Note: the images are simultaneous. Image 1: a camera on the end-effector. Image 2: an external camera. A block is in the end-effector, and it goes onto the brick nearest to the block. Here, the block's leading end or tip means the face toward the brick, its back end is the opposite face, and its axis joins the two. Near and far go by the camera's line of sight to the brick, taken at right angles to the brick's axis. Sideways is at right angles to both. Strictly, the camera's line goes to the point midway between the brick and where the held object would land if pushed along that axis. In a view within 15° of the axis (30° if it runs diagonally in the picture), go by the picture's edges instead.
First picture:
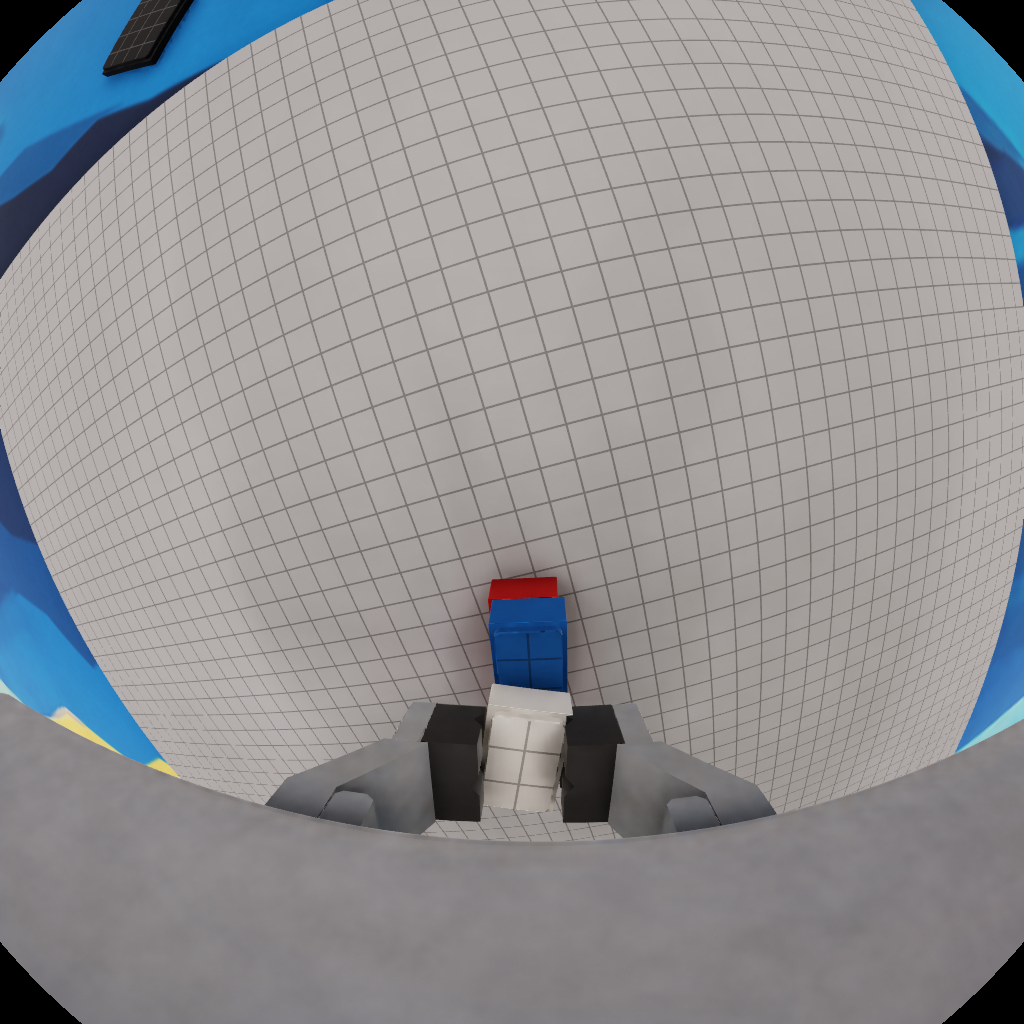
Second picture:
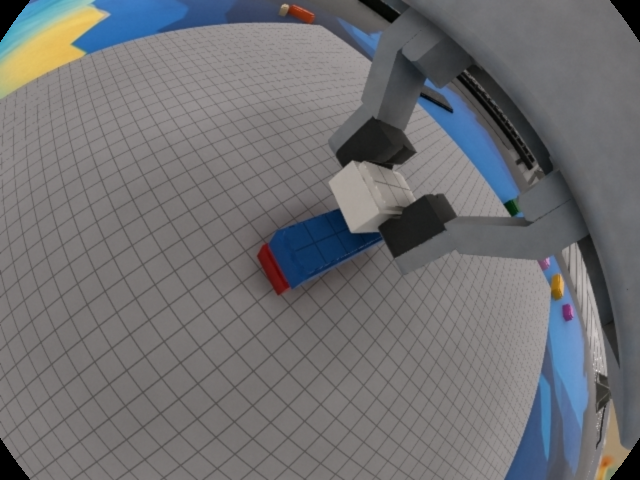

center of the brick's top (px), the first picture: x=532, y=715
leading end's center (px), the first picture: x=523, y=737
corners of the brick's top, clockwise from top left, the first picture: x=492, y=632, x=563, y=630, x=564, y=776, x=509, y=777
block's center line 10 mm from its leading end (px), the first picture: x=521, y=763
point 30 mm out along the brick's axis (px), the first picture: x=529, y=828
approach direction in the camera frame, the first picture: [0.05, -0.33, 0.94]
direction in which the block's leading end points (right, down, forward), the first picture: [0.04, -0.05, 1.00]
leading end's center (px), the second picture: x=365, y=208
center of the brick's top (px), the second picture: x=355, y=225
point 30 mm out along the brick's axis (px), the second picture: x=418, y=168
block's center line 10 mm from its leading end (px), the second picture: x=390, y=189
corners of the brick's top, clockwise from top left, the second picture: x=282, y=229, x=387, y=191, x=407, y=223, x=307, y=274
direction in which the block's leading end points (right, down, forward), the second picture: [-0.62, 0.46, 0.64]
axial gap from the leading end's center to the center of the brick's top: 7.4 mm
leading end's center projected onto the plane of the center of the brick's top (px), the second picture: x=352, y=220
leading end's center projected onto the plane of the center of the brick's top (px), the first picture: x=524, y=714
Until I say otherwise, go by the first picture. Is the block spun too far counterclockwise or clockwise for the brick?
Clockwise
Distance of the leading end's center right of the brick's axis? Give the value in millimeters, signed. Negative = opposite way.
-1.9
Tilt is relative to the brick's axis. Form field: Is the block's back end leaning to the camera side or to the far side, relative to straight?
The back end leans 16° to the camera side.
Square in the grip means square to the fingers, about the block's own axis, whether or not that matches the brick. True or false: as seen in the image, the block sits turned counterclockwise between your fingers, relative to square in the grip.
False
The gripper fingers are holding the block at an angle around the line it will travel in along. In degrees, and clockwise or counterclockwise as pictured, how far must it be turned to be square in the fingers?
8 degrees, counterclockwise
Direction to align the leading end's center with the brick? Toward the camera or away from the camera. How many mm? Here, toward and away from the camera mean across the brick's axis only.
away, 0.3 mm
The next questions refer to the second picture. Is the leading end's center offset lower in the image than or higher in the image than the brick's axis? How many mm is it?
higher, 1.7 mm
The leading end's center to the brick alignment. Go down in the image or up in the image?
down
